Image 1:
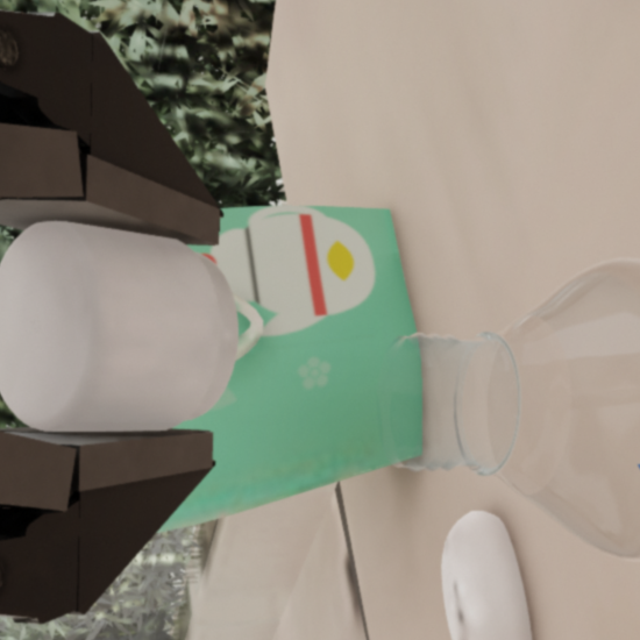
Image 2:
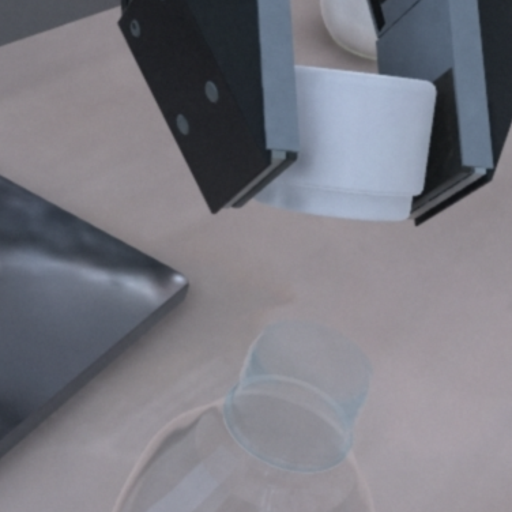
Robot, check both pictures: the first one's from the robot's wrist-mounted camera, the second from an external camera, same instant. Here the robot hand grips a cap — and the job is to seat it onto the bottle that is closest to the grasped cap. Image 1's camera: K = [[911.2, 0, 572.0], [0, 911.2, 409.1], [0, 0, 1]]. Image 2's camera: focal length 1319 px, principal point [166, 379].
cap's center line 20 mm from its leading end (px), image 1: [67, 327]
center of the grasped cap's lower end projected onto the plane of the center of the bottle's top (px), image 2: [267, 368]
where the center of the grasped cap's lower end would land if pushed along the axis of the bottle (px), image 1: [409, 348]
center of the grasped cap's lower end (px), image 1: [184, 336]
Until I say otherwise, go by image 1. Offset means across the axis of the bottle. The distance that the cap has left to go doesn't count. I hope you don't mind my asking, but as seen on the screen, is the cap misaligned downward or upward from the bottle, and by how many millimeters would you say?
Upward, 10 mm
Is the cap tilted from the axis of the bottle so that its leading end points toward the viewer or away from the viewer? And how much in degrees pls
away, 26.8°
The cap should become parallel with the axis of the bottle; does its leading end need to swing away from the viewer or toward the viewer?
toward
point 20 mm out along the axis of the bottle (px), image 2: [342, 291]
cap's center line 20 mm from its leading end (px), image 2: [345, 97]
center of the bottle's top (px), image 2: [311, 366]
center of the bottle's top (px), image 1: [409, 401]
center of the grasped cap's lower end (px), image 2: [330, 207]
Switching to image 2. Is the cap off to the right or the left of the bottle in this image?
The left
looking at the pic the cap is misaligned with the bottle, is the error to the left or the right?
to the left
